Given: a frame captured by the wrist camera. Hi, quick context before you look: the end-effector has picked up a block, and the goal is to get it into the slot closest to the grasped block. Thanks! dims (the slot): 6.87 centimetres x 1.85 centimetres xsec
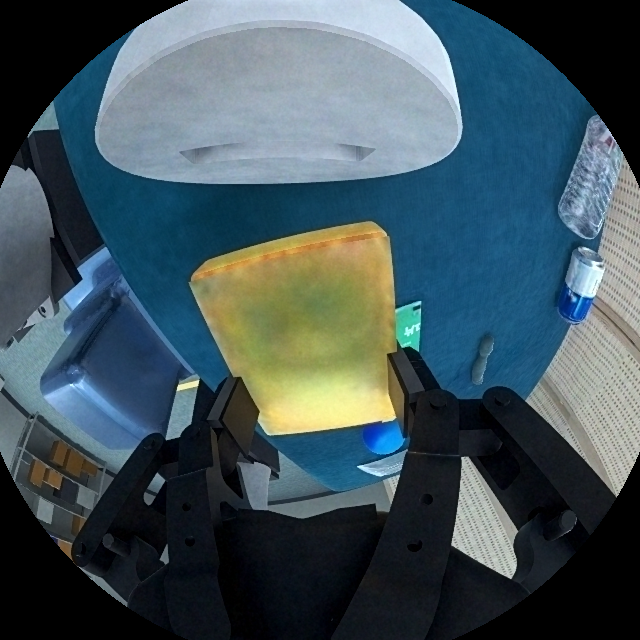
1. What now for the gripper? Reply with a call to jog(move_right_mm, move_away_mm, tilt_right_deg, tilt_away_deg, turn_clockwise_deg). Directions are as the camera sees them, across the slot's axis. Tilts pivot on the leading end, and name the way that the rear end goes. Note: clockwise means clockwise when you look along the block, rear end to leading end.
jog(-1.3, 8.2, -14, -10, 11)

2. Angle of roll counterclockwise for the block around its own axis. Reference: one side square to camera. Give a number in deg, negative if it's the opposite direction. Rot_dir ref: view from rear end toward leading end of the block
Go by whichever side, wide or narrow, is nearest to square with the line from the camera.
11.3

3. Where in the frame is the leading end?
x=280, y=241

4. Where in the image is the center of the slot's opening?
x=277, y=149

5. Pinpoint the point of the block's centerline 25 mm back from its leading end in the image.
x=298, y=306

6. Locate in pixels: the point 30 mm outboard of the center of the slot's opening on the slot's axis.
x=277, y=227

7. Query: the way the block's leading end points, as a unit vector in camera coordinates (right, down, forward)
[-0.20, -0.83, -0.52]

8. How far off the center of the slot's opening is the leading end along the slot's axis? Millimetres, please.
35.1 mm

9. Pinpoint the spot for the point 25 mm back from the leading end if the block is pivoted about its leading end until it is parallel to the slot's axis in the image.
x=283, y=313

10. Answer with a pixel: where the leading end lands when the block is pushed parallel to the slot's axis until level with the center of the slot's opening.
x=281, y=141
